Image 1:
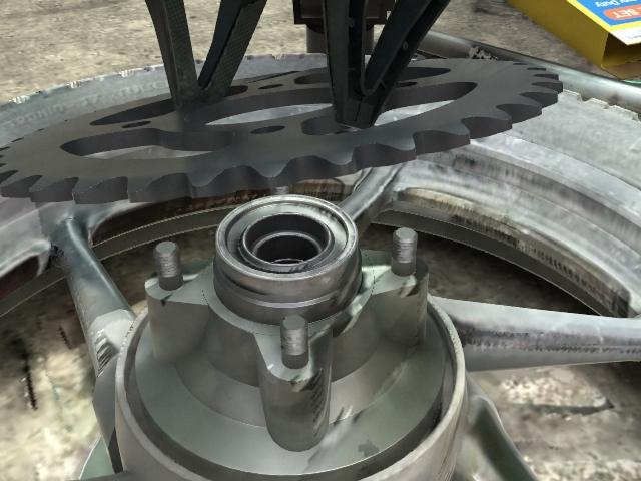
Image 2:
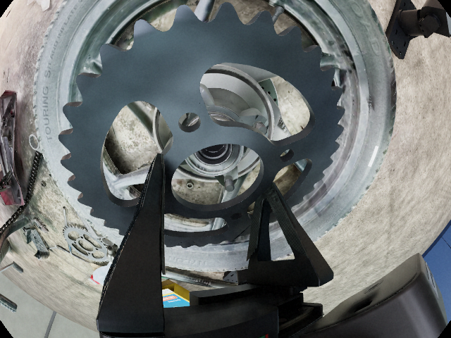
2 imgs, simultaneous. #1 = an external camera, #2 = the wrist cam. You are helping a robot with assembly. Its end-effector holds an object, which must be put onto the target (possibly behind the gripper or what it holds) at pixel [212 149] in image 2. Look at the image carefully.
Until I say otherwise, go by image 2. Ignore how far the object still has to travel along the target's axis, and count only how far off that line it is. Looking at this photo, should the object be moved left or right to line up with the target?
It should be moved left.

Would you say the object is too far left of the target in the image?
No

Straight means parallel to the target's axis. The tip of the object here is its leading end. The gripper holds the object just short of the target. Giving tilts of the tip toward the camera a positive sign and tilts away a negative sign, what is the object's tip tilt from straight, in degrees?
+15°

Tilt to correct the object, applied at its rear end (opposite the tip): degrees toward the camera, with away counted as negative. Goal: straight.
15°

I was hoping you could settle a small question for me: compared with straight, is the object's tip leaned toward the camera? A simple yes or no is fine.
Yes

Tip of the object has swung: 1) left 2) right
1

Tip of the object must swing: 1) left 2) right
2

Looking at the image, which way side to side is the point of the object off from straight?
Left
